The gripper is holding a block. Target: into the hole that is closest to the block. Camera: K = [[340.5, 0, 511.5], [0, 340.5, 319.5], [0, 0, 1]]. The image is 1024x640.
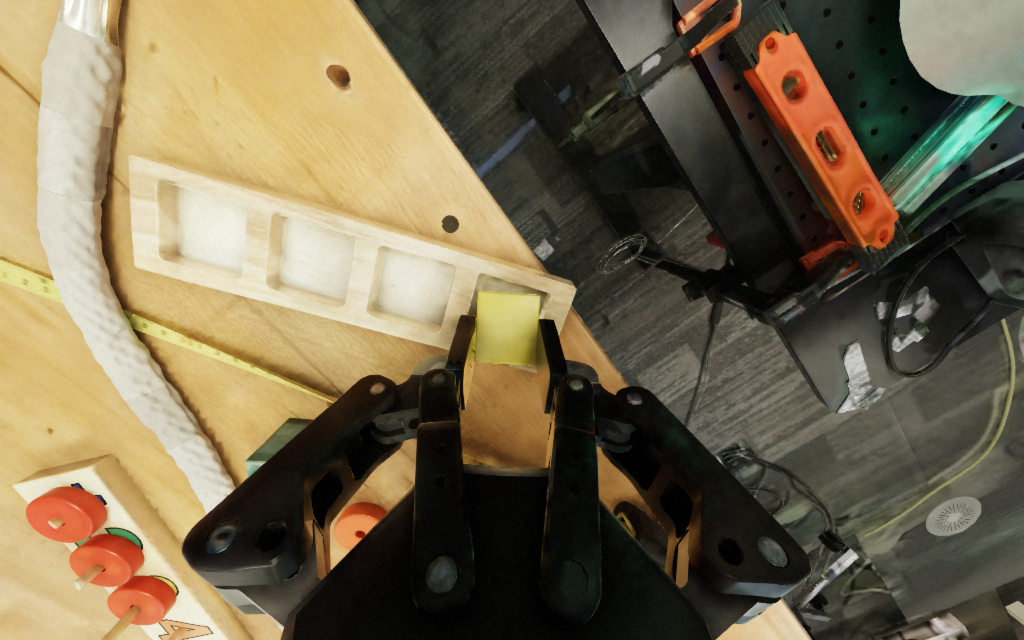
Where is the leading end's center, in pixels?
[506, 325]
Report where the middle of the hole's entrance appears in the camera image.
[504, 317]
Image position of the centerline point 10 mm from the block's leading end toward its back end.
[506, 327]
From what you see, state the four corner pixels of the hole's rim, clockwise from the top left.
[478, 271], [551, 293], [528, 358], [459, 339]
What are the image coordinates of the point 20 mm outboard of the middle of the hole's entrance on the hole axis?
[505, 330]
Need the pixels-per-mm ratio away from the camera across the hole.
1.8
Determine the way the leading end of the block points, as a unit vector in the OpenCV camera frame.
[-0.05, -0.08, 1.00]
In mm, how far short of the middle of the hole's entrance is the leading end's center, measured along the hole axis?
13.2 mm
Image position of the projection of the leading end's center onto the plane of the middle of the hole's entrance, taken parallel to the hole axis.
[505, 316]
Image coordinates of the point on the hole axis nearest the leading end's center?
[505, 325]
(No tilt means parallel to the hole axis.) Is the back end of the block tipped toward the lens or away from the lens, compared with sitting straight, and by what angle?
Toward the lens, 14°
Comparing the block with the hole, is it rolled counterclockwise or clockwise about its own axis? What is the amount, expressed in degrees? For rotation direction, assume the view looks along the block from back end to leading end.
13 degrees counterclockwise
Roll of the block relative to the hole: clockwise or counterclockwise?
counterclockwise
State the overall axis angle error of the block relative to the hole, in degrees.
14
